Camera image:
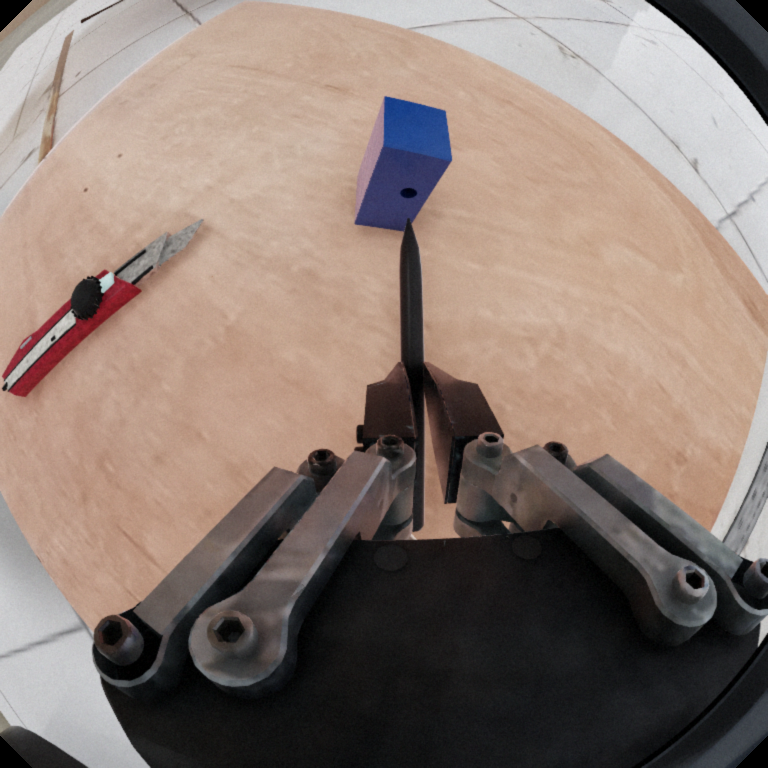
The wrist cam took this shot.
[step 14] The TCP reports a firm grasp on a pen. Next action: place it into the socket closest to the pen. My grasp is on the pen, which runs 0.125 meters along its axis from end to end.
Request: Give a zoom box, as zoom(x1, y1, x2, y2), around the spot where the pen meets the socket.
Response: zoom(370, 170, 490, 290)
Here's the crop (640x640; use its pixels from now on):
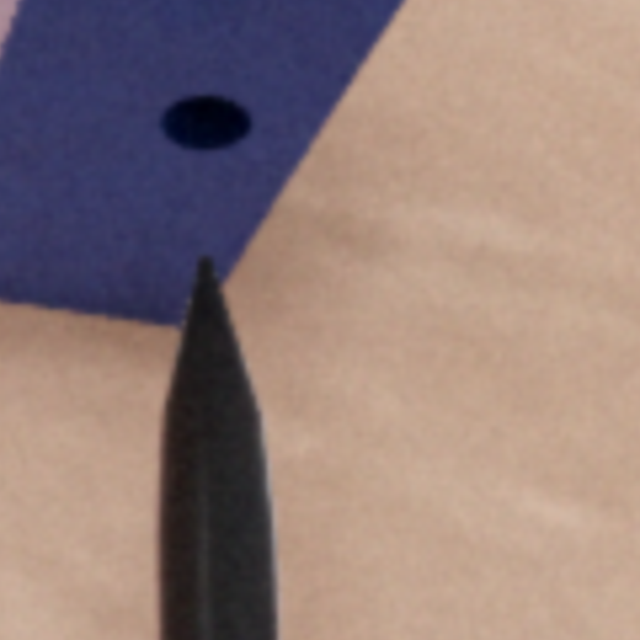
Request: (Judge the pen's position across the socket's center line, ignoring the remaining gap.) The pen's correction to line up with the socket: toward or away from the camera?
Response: Away
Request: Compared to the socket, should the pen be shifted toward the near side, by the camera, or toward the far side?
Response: Toward the far side, 1.8 mm.
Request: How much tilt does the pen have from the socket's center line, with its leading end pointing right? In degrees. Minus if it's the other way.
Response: -1
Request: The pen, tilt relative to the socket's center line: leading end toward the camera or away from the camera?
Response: Toward
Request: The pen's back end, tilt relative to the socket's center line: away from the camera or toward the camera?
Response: Away
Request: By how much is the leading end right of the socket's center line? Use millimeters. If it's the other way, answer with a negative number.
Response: -0.2
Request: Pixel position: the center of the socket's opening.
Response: (205, 123)
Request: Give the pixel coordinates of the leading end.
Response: (205, 258)
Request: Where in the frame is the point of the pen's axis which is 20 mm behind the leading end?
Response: (213, 492)
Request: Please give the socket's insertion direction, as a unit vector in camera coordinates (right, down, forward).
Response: [0.01, -0.99, 0.14]
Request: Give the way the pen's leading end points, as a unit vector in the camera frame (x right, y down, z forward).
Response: [-0.01, -1.00, 0.03]
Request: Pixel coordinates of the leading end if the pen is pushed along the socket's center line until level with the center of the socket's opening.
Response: (202, 110)
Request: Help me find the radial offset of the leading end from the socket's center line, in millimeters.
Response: 1.8 mm
